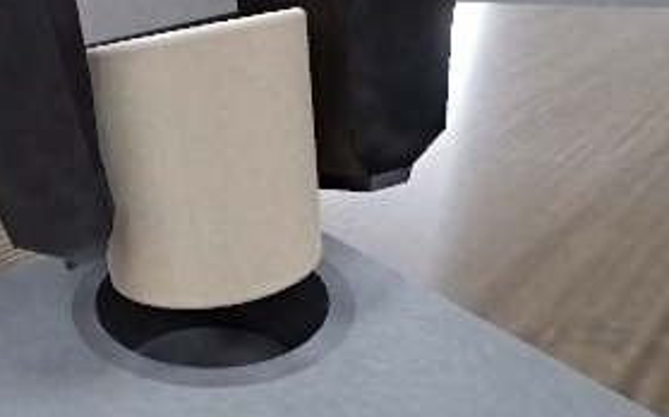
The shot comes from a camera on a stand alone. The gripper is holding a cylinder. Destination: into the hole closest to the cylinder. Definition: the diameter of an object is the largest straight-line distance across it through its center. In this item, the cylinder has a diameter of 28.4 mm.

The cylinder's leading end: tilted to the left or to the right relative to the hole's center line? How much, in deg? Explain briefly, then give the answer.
Leading end at [213, 262]
20 mm back along its center line: [192, 115]
If it were straight, that would be at [211, 118]
The difference has a component of 19.3 px to the left
At about 8.23 px/mm, that's 19.3 / 8.23 = 2.3 mm
Its top leans asin(2.3 / 20) = 7° that way, so its leading end points to the right
Answer: 7 degrees right
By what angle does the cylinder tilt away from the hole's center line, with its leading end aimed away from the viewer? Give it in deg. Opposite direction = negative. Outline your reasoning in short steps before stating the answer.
If it were straight, the cylinder would be seen about 60° from end-on
It's seen about 68° from end-on
Its top leans 68 - 60 = 8° away from the viewer, so its leading end points toward the viewer
Answer: -8
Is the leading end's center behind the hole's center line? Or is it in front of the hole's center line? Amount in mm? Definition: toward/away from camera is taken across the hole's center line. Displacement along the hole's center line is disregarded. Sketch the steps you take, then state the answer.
Leading end at [213, 262], hole at [208, 292]
Gap along the axis ≈ 4.7 mm
Pushed straight in, it lands at [214, 290]
Its miss has a component of 1.8 px away from the viewer
Scale that way ≈ 3.88 px/mm
Offset = 1.8 / 3.88 = 0.5 mm
Answer: 0.5 mm behind
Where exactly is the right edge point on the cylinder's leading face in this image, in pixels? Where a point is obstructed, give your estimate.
[320, 249]
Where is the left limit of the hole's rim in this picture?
[96, 293]
